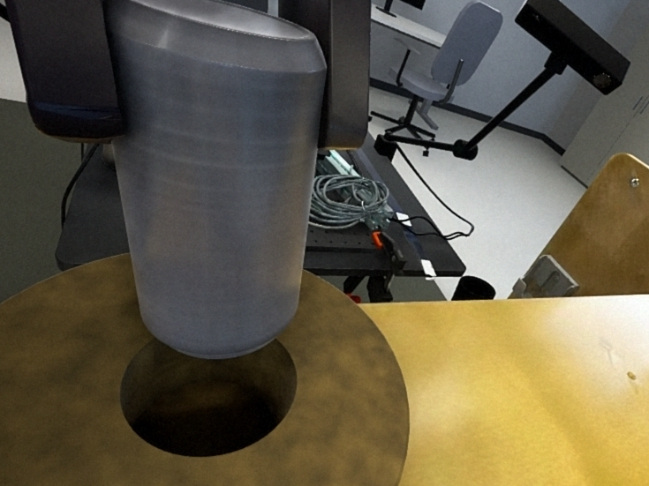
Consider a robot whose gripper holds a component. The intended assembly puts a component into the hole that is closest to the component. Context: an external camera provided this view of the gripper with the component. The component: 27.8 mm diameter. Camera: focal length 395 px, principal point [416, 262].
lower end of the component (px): [225, 313]
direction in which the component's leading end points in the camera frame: [-0.26, 0.80, 0.54]
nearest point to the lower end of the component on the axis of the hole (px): [219, 368]
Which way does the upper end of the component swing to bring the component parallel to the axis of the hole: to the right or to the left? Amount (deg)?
right, 7.0°
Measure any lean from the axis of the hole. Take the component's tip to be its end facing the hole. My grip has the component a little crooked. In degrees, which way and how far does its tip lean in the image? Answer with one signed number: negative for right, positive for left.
-7.0°
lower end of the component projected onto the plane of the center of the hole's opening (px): [223, 323]
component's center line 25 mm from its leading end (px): [224, 206]
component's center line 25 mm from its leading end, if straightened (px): [243, 214]
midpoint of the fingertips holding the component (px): [223, 147]
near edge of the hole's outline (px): [203, 457]
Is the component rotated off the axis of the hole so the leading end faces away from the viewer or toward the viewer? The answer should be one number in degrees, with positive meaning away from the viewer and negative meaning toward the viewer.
-3.7
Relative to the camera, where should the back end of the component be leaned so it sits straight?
Toward the camera
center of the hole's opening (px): [217, 378]
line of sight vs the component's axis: 46.4°
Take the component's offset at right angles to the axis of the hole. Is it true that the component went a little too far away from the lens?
Yes
